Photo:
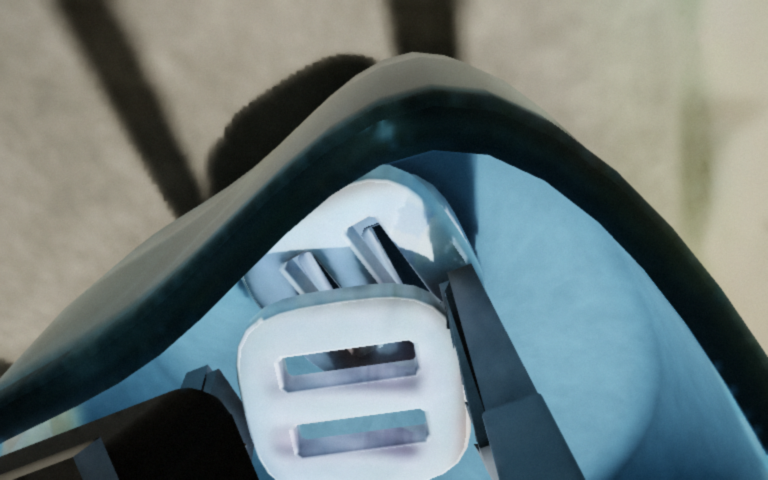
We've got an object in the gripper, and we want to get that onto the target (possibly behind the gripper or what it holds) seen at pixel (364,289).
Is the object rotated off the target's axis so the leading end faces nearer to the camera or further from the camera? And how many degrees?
14° further

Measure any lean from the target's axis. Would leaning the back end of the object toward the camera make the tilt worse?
Yes

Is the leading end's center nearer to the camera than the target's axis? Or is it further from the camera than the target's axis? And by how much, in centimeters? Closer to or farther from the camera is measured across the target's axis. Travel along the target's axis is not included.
1.71 cm further

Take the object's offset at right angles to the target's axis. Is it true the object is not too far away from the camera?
No
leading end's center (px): [356, 383]
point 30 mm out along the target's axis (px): [351, 410]
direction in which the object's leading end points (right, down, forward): [0.01, -0.29, 0.96]
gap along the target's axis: 0.58 cm
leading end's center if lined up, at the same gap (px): [362, 308]
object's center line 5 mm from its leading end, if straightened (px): [354, 403]
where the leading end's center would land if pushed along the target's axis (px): [358, 362]
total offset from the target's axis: 1.71 cm
